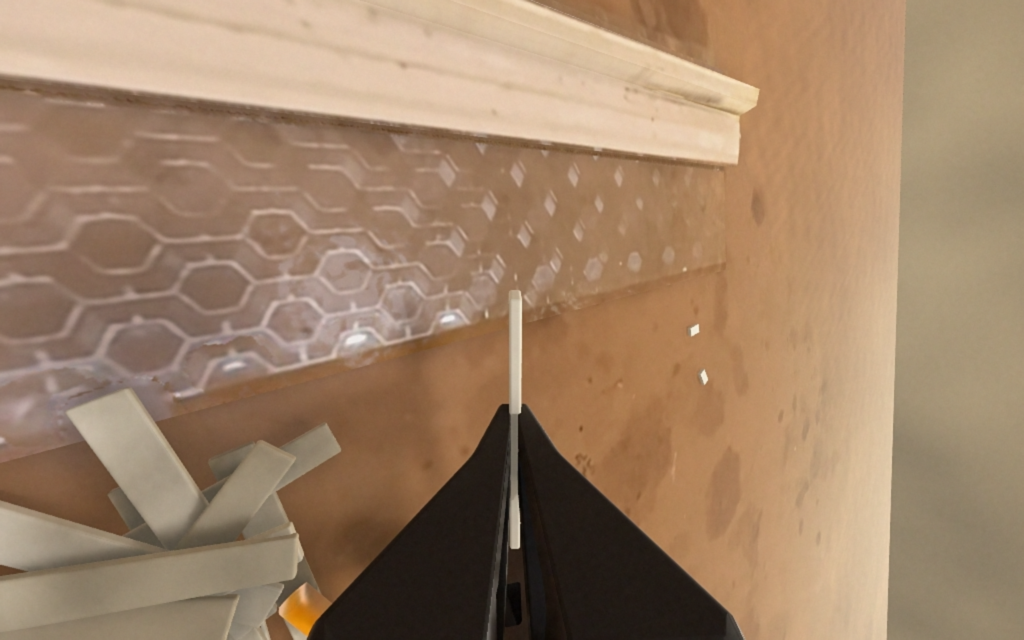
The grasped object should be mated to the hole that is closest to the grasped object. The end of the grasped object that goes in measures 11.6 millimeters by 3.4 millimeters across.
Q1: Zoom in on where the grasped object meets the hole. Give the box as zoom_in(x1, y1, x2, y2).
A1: zoom_in(370, 400, 610, 640)
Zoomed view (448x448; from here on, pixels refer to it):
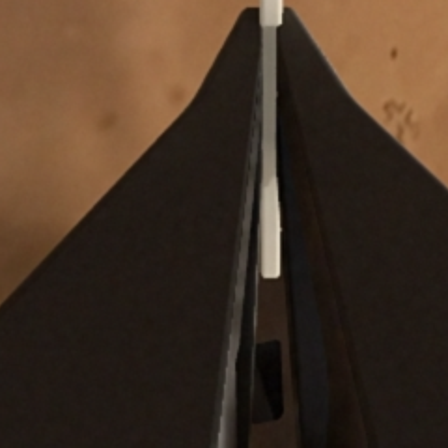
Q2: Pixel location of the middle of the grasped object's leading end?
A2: [269, 250]
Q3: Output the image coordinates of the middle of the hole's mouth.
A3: [266, 379]
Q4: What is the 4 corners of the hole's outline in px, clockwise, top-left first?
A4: [250, 345], [280, 338], [283, 418], [250, 425]
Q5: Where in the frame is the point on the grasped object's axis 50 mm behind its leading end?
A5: [270, 17]
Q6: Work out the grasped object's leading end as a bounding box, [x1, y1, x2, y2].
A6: [260, 224, 280, 280]
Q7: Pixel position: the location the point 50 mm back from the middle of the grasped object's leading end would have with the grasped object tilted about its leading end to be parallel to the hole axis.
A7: [196, 13]
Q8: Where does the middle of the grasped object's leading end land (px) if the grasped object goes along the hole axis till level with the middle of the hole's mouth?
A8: [293, 326]
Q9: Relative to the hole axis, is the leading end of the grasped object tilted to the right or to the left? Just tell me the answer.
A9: left
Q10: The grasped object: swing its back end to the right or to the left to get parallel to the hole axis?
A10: left
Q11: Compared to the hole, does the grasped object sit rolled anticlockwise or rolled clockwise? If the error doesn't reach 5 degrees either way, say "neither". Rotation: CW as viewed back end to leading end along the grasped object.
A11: neither
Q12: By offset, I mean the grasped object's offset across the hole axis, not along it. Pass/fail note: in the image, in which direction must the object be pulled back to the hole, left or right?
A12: Left
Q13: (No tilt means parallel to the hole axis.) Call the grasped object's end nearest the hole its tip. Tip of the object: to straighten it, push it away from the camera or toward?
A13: Toward
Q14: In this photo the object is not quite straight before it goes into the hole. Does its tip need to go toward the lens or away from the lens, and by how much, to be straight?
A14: Toward the lens, 9°
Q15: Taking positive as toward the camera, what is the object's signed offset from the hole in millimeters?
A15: -7.2 mm
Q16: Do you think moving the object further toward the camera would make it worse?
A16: No
